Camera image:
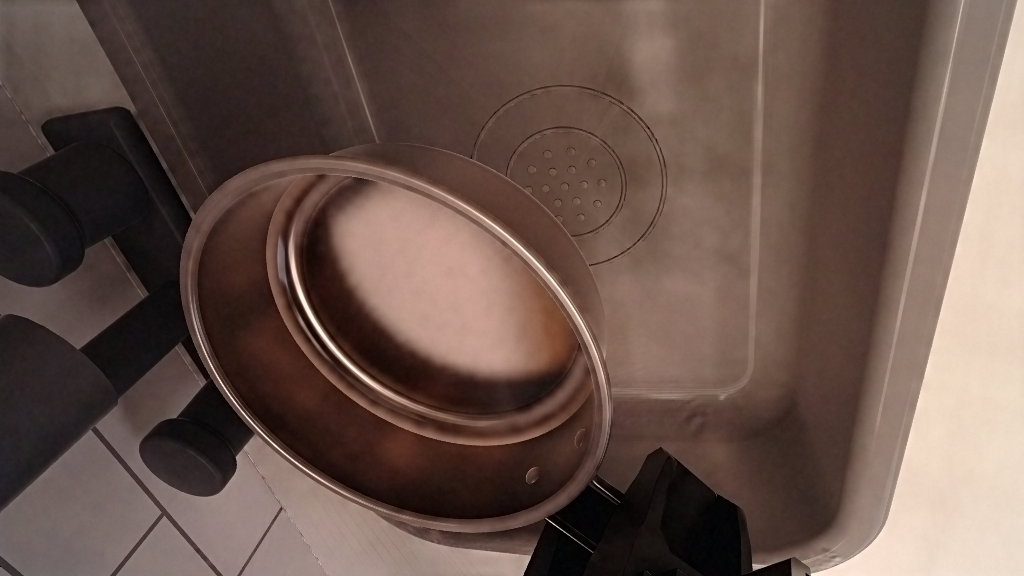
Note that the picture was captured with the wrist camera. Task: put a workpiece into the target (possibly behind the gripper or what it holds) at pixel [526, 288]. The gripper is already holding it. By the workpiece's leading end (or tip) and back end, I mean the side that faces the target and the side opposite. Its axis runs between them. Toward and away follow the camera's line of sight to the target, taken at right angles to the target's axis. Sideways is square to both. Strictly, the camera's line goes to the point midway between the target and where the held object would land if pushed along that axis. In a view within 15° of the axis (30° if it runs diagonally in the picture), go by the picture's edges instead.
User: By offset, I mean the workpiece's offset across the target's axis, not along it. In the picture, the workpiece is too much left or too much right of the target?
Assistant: Too much left

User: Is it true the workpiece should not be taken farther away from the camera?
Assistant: Yes

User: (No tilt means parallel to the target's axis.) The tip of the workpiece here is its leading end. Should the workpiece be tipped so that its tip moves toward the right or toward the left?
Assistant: Its tip should move toward the left.

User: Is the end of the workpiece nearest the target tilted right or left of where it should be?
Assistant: right

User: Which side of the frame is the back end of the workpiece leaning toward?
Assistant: Left
